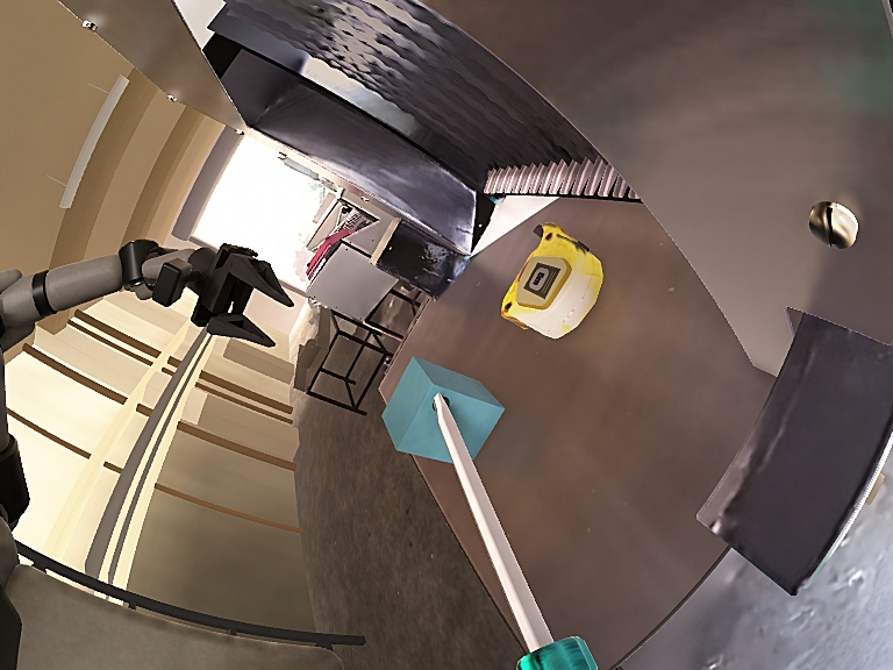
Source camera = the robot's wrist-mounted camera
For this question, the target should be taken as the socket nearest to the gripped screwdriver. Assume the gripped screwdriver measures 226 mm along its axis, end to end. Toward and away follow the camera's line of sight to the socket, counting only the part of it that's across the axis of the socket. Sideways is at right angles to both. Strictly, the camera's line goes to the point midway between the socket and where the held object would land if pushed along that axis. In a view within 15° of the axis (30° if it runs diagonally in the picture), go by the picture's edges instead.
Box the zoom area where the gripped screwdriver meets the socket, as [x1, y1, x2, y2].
[360, 330, 480, 450]
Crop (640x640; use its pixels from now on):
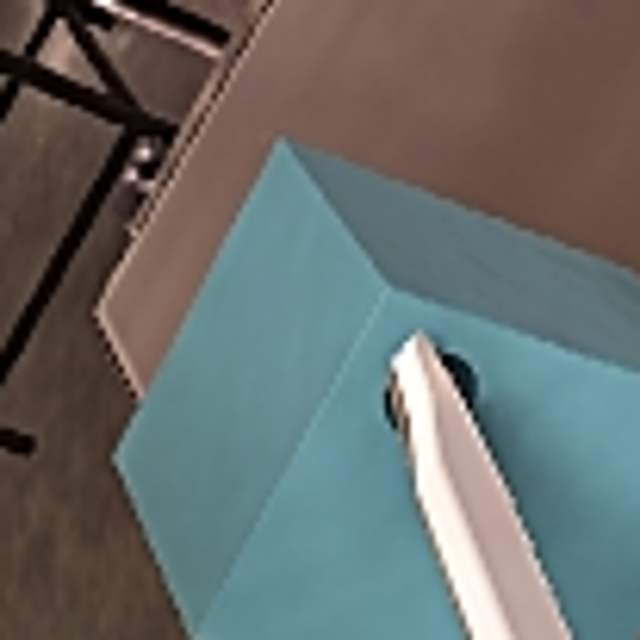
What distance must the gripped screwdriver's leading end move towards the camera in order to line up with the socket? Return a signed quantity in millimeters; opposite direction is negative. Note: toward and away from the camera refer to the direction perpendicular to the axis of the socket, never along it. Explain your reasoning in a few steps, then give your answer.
Leading end at [404, 353], socket at [429, 396]
Gap along the axis ≈ 4.8 mm
Pushed straight in, it lands at [388, 330]
Its miss has a component of 78.2 px closer to the camera
Scale that way ≈ 8.2 px/mm
Offset = 78.2 / 8.2 = 9.5 mm
Answer: -9.5
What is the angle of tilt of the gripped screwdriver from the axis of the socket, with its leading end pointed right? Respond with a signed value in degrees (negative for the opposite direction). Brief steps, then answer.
Leading end at [404, 353]
30 mm back along its center line: [477, 551]
If it were straight, that would be at [523, 522]
The difference has a component of 55.0 px left
At about 11.91 px/mm, that's 55.0 / 11.91 = 4.6 mm
Its back end leans asin(4.6 / 30) = 9° that way, so its leading end points right
Answer: 9
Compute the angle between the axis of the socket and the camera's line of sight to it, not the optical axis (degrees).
37
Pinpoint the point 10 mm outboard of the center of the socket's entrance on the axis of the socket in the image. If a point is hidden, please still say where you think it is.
[465, 447]
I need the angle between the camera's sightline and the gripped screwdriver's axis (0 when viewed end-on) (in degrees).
36
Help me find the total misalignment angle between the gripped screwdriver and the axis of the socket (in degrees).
9
